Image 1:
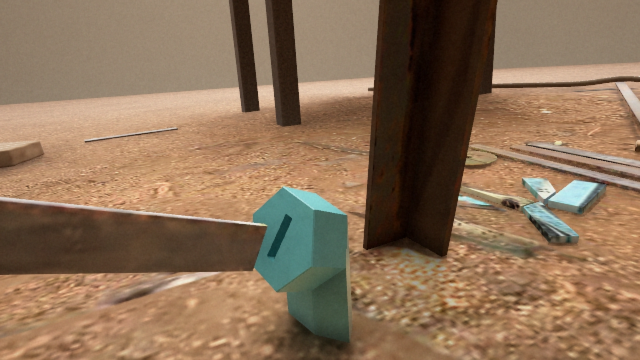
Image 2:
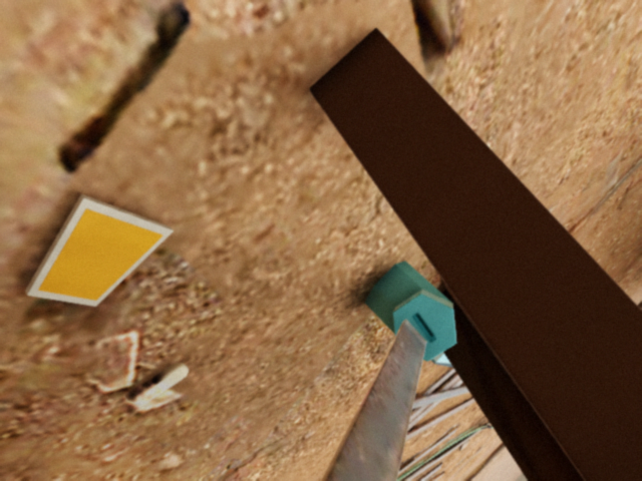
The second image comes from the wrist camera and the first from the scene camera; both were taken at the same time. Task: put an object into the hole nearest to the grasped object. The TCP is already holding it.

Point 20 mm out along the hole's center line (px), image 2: (422, 334)
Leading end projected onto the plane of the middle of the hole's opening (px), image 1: (282, 249)
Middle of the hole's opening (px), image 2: (424, 327)
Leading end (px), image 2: (414, 331)
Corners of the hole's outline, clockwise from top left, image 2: (411, 316), (417, 312), (437, 339), (430, 343)
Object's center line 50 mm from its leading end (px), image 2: (408, 351)

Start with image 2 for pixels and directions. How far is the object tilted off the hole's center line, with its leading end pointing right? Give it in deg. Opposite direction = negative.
+1

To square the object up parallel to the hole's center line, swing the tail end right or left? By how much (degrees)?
Right, 1 deg
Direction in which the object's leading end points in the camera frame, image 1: [0.67, 0.16, 0.72]
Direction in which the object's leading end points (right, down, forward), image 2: [0.25, -0.03, 0.97]
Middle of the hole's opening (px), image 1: (279, 237)
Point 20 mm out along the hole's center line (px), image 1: (240, 234)
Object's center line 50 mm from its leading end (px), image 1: (122, 241)
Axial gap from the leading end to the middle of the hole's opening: 12.4 mm

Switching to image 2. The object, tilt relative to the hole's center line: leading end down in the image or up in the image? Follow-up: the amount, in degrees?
Down, 1 deg

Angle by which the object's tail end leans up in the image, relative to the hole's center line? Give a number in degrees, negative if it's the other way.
+1

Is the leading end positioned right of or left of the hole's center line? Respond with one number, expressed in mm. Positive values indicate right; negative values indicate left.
-5.0

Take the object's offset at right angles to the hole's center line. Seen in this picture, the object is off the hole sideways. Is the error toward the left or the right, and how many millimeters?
Toward the left, 5.0 mm
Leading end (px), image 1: (258, 247)

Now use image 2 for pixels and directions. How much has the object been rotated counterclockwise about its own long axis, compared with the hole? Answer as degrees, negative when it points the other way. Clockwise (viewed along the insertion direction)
+7

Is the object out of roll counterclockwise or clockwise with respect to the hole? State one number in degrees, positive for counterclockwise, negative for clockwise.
+7
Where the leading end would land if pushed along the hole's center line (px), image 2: (416, 327)
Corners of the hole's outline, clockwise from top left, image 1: (285, 213), (292, 218), (272, 262), (266, 256)

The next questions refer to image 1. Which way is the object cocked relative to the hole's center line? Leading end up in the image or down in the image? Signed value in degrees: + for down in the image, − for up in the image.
-1
